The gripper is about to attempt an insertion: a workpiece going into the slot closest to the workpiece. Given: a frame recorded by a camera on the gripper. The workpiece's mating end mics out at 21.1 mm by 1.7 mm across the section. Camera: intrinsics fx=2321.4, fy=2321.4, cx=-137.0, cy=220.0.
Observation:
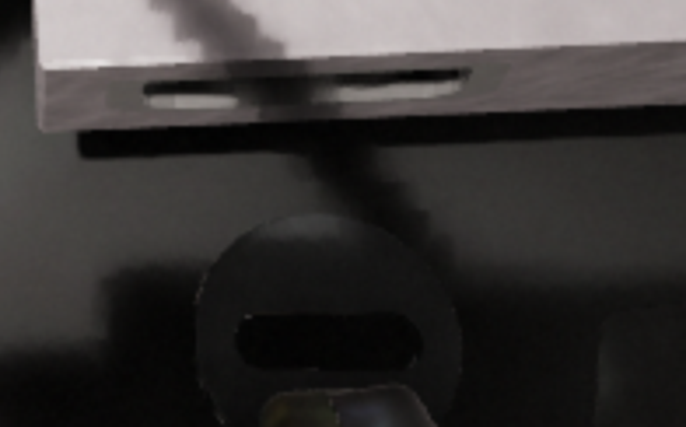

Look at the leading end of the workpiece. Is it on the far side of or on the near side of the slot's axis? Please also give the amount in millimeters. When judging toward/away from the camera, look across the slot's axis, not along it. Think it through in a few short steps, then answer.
Leading end at [315, 212], slot at [303, 89]
Gap along the axis ≈ 11.2 mm
Pushed straight in, it lands at [303, 79]
Its miss has a component of 9.9 px to the near side
Scale that way ≈ 4.17 px/mm
Offset = 9.9 / 4.17 = 2.4 mm
Final answer: near side, 2.4 mm
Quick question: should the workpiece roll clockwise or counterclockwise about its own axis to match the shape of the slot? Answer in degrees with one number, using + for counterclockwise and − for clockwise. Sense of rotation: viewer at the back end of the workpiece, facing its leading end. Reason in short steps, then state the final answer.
Across its leading end, its midline runs from [249, 212] to [380, 213]
Matched to the slot, that would run from [247, 215] to [382, 210]
So it's rolled about 8° clockwise
Final answer: 8
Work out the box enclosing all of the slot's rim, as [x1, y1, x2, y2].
[141, 68, 469, 108]
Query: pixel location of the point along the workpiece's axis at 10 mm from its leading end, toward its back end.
[324, 335]
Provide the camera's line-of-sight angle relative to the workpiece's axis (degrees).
73°
